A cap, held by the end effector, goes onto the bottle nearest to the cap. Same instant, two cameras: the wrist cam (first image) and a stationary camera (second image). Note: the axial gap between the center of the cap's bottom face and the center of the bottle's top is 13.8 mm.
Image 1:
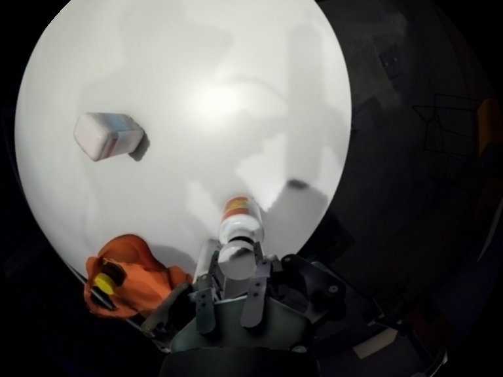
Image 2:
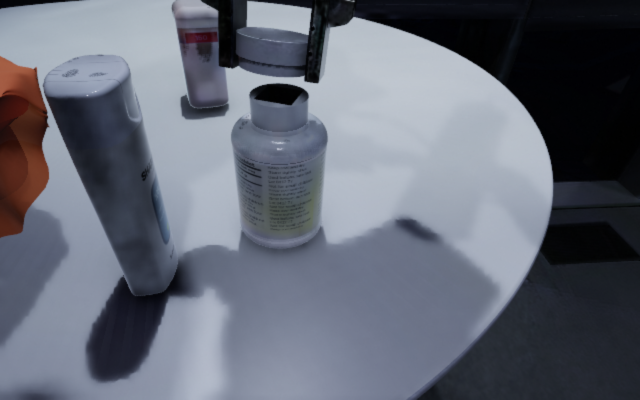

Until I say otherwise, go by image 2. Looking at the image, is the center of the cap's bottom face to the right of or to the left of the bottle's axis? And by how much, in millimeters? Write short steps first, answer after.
Leading end at [274, 68], bottle at [279, 94]
Gap along the axis ≈ 13.8 mm
Pushed straight on, it lands at [274, 93]
Its miss has a component of 4.3 px to the left
Scale that way ≈ 1.85 px/mm
Offset = 4.3 / 1.85 = 2.3 mm
Answer: 2.3 mm left
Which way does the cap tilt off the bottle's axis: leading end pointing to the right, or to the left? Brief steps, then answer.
Leading end at [274, 68]
10 mm back along its center line: [275, 47]
If it were straight, that would be at [273, 48]
The difference has a component of 1.7 px to the right
At about 1.98 px/mm, that's 1.7 / 1.98 = 0.9 mm
Its tail end leans asin(0.9 / 10) = 5° that way, so its leading end points to the left
Answer: left
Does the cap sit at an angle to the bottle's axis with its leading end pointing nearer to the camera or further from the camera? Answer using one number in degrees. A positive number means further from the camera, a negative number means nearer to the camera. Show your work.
Leading end at [274, 68]
10 mm back along its center line: [275, 47]
If it were straight, that would be at [273, 48]
The difference has a component of 0.7 px further from the camera
At about 0.61 px/mm, that's 0.7 / 0.61 = 1.1 mm
Its tail end leans asin(1.1 / 10) = 6° that way, so its leading end points nearer to the camera
Answer: -6
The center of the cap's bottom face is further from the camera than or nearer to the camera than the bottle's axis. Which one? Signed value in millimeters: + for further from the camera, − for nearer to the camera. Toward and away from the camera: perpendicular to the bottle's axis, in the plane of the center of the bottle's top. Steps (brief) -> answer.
Image 2: leading end at [274, 68], bottle at [279, 94]
Image 1: leading end at [238, 255], bottle at [241, 248]
Let g be the gap along the axis, d the offset away from image 2's camera, and s the offset to the right in image 2
s ≈ -2.3 mm
In image 2 it looks 13.4 mm out along the axis: 0.92 g + 0.39 d = 13.4
In image 1 it looks 8.1 mm out along the axis: 0.61 g - 0.66 d - 0.44 s = 8.1
Solving: g = 13.7 mm, d = 2.0 mm
Answer: 2.0
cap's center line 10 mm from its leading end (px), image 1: [238, 260]
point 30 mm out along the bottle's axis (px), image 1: [241, 266]
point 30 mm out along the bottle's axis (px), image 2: [278, 36]
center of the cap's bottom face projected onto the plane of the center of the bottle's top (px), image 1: [238, 247]
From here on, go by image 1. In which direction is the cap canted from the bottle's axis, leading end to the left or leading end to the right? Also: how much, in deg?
0°
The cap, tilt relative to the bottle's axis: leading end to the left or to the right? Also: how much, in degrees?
0°
